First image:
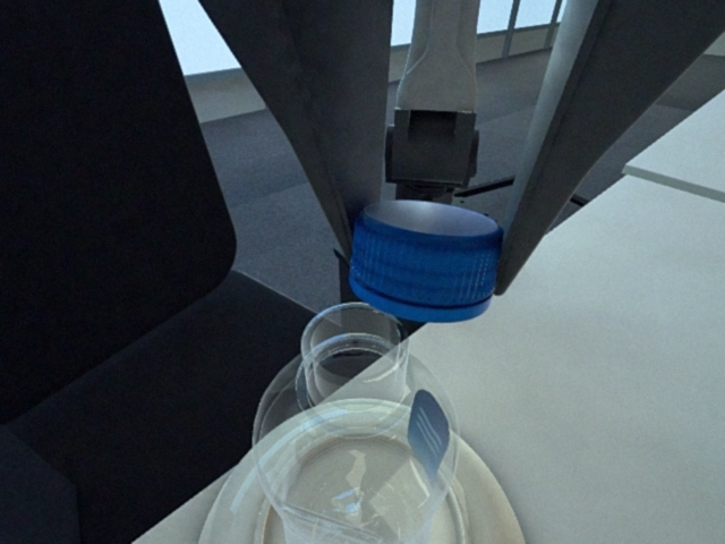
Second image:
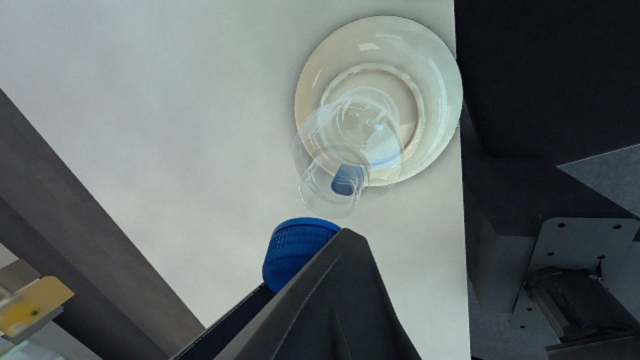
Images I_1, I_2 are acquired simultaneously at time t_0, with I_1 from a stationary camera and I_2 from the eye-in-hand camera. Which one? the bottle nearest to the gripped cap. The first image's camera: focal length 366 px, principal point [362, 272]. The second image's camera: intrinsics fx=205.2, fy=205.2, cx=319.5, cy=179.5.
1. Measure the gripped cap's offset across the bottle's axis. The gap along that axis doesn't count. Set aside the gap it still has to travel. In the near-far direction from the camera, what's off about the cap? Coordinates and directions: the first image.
It's too far from the camera.
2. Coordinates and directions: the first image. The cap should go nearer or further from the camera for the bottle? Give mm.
Nearer, 4.8 mm.
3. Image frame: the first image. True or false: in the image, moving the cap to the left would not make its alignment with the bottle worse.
True
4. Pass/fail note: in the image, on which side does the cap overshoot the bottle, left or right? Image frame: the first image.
Right
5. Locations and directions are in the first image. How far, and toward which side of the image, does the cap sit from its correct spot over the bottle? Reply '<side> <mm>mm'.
right 14.2mm
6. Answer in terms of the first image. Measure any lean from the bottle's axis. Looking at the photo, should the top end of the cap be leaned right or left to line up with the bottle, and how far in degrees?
Left, 4°
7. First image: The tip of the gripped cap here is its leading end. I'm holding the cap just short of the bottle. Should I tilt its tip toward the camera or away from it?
Away from the camera.
